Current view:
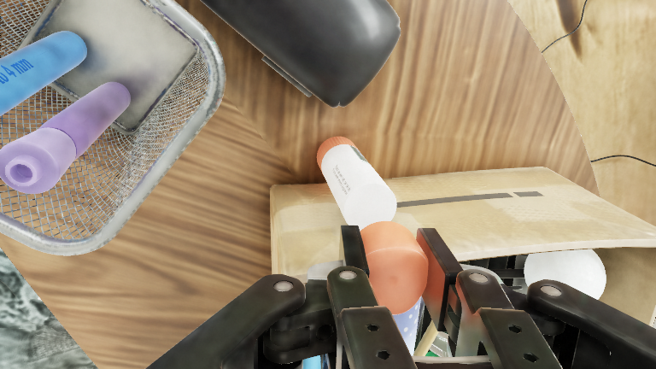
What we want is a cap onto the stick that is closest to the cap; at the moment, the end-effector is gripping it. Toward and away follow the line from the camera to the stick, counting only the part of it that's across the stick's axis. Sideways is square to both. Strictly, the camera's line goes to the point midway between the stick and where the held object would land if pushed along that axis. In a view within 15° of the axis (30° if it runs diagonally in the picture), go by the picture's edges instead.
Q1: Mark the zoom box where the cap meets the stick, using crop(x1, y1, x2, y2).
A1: crop(290, 170, 450, 330)
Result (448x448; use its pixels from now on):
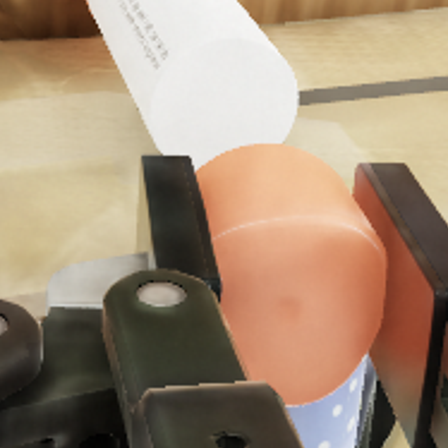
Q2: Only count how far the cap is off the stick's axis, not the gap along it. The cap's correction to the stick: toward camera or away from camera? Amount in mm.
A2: Toward camera, 1.6 mm.
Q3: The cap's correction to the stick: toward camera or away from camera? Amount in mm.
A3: Toward camera, 1.6 mm.
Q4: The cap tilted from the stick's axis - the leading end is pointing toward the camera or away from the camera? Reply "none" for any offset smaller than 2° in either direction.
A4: Away
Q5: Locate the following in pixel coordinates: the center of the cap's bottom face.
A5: (262, 233)
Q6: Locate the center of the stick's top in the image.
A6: (224, 109)
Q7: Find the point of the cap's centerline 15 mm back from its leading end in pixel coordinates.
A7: (277, 277)
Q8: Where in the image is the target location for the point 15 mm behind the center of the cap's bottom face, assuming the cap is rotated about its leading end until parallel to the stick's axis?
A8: (296, 292)
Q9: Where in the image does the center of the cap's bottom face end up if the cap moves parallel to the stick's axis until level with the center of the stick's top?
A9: (203, 131)
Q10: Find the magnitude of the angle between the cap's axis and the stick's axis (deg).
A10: 14
